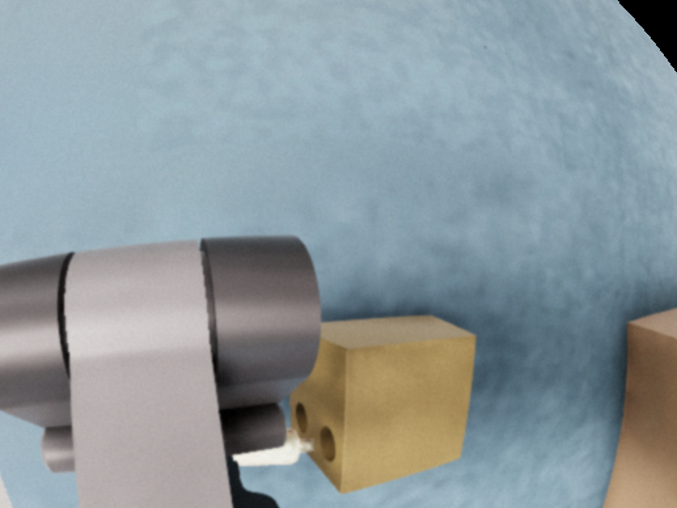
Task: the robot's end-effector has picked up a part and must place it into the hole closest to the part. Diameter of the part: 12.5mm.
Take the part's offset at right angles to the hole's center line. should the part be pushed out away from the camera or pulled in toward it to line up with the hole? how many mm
pushed out away from the camera, 2.6 mm

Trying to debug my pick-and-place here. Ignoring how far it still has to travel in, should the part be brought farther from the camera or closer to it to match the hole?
Farther

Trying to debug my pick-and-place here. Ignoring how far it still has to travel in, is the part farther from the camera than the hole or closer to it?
Closer

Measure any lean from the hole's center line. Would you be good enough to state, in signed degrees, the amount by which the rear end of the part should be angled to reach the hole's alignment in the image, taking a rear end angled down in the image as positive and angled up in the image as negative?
+8°

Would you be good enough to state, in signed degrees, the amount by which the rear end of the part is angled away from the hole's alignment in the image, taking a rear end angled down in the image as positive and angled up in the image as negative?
-8°

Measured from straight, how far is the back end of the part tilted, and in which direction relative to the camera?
13°, away from the camera

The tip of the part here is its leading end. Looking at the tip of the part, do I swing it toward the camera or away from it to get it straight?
Away

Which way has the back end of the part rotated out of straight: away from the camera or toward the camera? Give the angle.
Away from the camera, 13°
